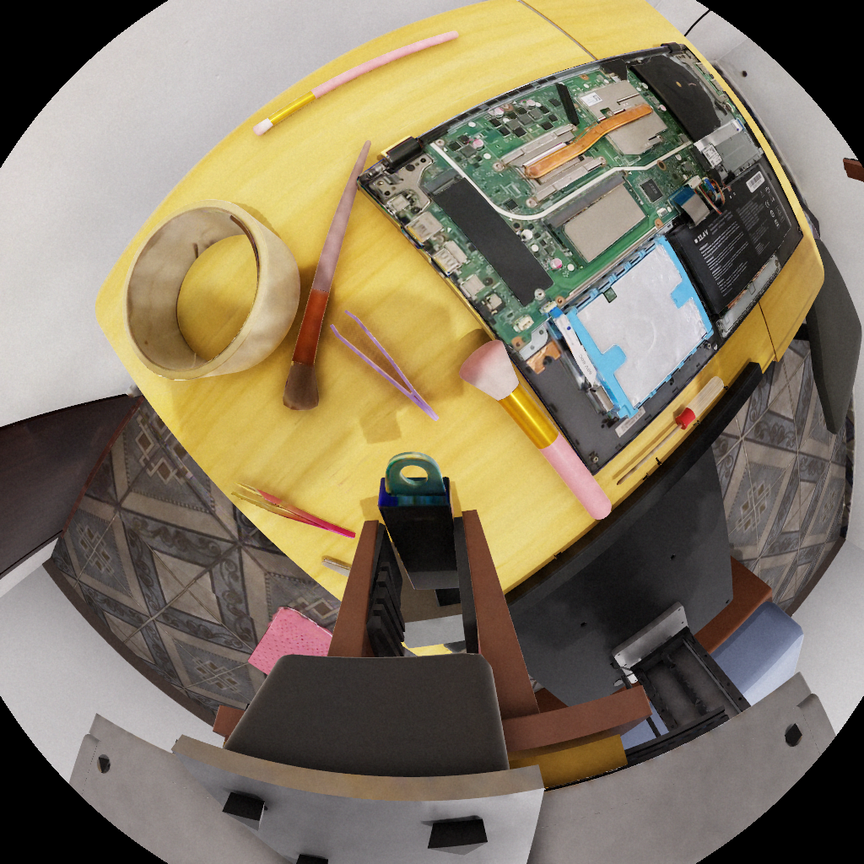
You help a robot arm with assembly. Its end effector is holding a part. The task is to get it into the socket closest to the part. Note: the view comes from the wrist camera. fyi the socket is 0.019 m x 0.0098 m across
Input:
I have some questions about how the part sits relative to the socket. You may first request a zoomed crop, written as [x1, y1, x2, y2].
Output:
[300, 380, 580, 660]
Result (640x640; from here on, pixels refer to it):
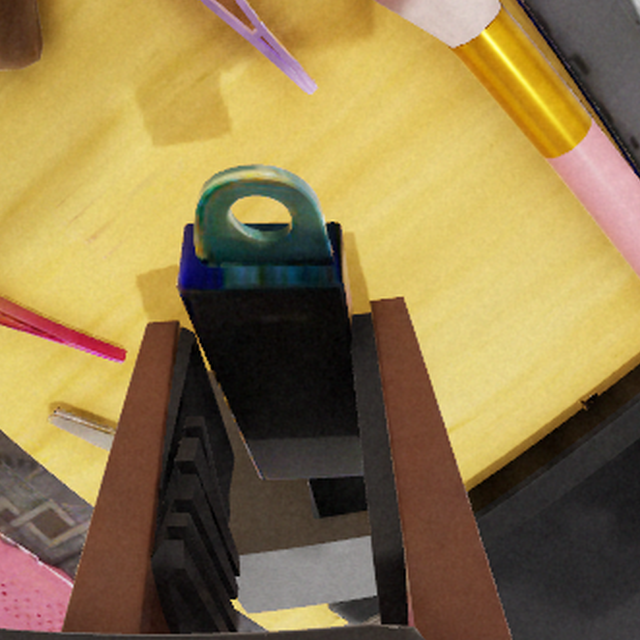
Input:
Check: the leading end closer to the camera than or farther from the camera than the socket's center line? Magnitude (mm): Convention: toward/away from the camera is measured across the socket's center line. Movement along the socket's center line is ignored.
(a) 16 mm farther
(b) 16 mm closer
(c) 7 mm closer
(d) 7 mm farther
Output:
c
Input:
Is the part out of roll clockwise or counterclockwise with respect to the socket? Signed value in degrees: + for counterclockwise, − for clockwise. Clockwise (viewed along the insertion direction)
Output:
-7
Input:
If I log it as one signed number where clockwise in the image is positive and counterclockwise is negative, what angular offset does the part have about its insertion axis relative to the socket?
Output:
7°
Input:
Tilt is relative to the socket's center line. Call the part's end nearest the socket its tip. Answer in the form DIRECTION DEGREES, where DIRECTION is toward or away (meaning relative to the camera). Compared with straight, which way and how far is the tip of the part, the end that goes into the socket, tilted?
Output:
away 5
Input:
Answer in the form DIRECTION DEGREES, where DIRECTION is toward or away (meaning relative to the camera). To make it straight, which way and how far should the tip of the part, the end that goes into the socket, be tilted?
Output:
toward 5
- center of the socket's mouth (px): [357, 490]
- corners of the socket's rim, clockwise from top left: [307, 477], [399, 461], [408, 502], [313, 519]
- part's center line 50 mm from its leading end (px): [271, 273]
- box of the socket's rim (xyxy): [307, 461, 408, 519]
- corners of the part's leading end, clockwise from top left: [261, 433], [368, 426], [371, 476], [260, 482]
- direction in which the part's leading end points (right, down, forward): [0.11, 0.75, 0.65]
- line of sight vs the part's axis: 25 deg
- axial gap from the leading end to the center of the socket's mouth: 30 mm
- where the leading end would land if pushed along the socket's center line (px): [335, 526]
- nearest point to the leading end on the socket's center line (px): [341, 413]
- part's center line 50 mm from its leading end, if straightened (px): [260, 250]
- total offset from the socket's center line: 9 mm
